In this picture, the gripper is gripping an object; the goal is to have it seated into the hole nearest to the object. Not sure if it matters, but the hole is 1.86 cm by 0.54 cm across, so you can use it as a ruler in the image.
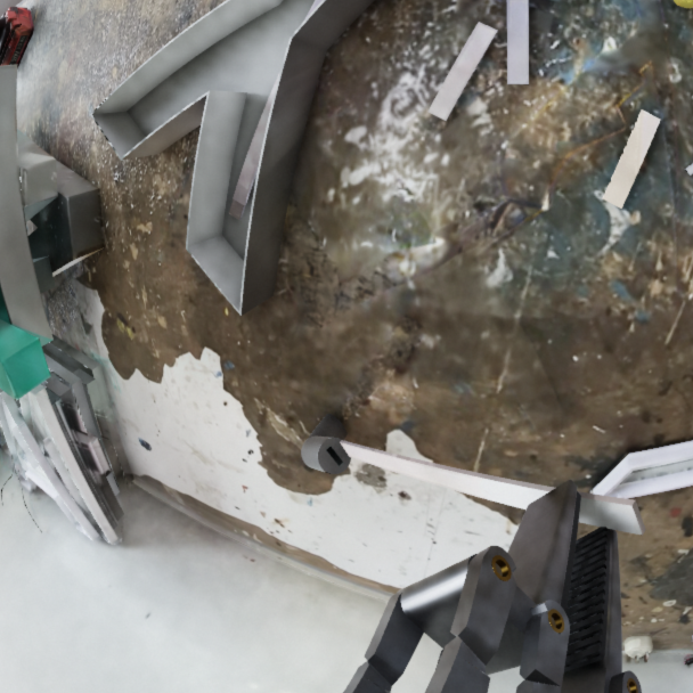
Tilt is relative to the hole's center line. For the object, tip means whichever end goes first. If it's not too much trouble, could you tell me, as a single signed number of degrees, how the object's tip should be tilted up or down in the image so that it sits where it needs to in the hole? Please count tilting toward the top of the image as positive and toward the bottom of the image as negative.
-3.5°
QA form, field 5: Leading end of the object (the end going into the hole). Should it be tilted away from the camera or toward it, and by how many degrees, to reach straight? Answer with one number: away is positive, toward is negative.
-1.6°
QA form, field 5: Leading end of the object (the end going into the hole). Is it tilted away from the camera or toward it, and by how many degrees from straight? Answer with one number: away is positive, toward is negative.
1.6°
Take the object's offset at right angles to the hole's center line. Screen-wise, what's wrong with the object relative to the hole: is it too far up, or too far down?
It's too far up on the screen.
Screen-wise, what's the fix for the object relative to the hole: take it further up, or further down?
Take it further down on the screen.
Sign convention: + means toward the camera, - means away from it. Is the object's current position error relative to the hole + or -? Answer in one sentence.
The error is -.
